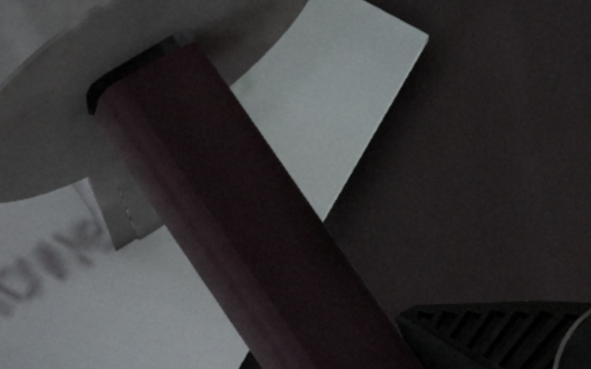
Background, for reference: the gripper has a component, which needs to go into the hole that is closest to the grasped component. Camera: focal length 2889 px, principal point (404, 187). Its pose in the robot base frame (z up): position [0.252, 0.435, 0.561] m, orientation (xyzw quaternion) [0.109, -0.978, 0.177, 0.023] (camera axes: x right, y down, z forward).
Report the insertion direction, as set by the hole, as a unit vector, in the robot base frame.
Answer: [0.72, -0.69, 0.00]

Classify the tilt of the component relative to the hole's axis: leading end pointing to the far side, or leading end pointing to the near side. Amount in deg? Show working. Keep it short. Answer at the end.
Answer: Leading end at (146, 82)
50 mm back along its center line: (307, 316)
If it were straight, that would be at (306, 314)
The difference has a component of 1.8 px to the far side
At about 1.33 px/mm, that's 1.8 / 1.33 = 1.4 mm
Its back end leans asin(1.4 / 50) = 2° that way, so its leading end points to the near side
Answer: Near side, 2°

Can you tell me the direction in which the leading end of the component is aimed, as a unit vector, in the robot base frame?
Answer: [0.72, -0.69, 0.03]

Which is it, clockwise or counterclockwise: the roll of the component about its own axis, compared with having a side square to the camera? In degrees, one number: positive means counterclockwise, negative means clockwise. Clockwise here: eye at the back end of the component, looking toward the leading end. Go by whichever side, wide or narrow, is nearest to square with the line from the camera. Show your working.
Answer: Across its leading end, its midline runs from (96, 108) to (196, 55)
Square to the camera, that would run from (96, 115) to (196, 48)
So it's rolled about 20° clockwise
Answer: -20

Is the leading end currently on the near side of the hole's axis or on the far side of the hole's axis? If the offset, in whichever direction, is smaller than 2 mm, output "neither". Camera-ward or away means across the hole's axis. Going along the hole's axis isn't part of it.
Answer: neither

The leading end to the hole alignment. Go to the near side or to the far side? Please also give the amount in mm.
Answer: Far side, 0.6 mm

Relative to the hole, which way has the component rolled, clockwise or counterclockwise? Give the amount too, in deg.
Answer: Clockwise, 9°
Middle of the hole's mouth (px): (141, 72)
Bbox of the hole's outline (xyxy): [86, 27, 194, 115]
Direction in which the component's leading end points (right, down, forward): [-0.56, -0.80, 0.21]
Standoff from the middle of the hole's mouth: 2.3 mm
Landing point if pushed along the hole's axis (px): (139, 71)
